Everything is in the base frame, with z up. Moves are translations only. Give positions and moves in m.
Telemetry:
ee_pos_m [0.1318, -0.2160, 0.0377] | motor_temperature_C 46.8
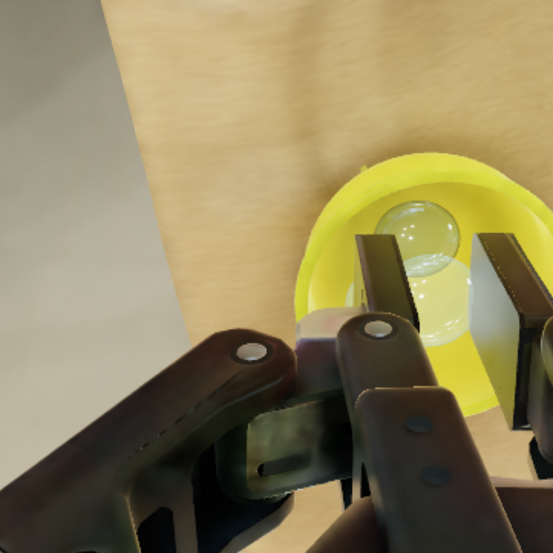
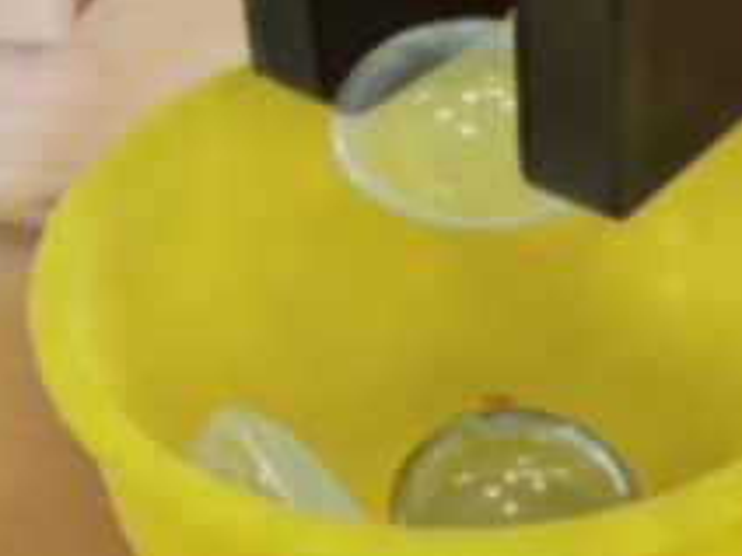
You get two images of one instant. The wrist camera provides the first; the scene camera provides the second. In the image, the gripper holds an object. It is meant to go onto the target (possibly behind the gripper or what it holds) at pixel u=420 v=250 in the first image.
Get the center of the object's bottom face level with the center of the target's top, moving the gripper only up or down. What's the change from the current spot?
[0.0000, 0.0000, -0.0256]
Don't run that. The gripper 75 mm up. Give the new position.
[0.1318, -0.2160, 0.1127]
